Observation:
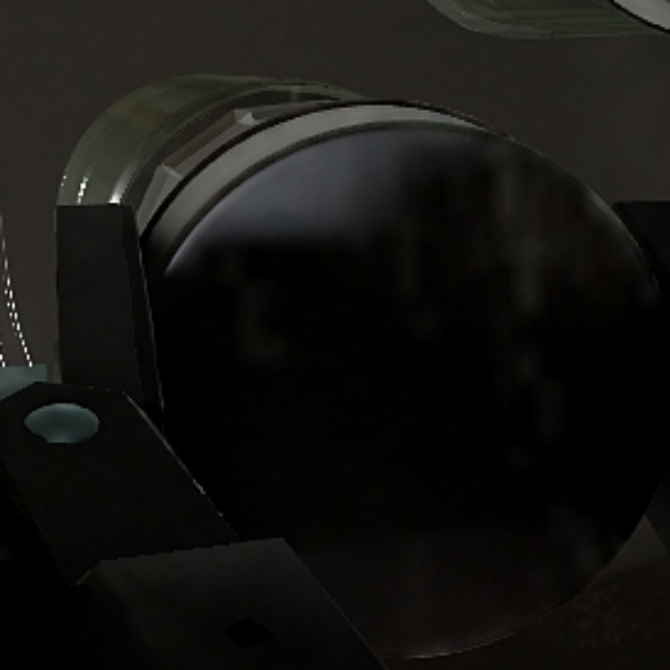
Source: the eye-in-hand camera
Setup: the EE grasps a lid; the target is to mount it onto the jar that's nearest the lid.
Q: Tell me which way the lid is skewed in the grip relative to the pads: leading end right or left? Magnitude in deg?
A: 1° right
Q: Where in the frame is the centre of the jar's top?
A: x=316, y=287
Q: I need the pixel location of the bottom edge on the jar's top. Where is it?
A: x=315, y=471
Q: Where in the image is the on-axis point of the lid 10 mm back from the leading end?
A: x=391, y=382
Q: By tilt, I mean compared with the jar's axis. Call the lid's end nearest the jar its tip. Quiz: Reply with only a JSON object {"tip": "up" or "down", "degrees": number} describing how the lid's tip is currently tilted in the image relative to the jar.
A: {"tip": "up", "degrees": 4}
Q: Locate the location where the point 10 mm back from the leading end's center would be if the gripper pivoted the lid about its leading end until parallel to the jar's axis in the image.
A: x=397, y=375
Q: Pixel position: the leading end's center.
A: x=368, y=355
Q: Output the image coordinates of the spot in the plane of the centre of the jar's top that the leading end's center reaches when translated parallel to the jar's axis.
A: x=300, y=310
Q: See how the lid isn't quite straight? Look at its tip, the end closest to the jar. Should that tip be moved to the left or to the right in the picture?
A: Left
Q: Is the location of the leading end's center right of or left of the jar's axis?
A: Left
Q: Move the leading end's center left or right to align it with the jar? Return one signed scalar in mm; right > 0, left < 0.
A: 1.6
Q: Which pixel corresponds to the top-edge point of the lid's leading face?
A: x=373, y=97
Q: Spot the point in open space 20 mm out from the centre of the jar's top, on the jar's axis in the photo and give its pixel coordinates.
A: x=362, y=313
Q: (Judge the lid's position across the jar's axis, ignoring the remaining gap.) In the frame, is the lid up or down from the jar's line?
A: It's down from the line in the frame.
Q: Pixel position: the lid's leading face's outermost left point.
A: x=108, y=353
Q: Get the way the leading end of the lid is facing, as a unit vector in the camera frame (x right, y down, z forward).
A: [0.03, -0.10, 0.99]
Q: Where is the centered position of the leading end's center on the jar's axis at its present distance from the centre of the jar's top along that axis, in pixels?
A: x=387, y=327
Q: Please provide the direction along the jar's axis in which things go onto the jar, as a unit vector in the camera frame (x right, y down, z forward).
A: [-0.02, -0.03, 1.00]
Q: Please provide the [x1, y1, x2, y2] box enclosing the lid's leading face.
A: [110, 99, 629, 605]
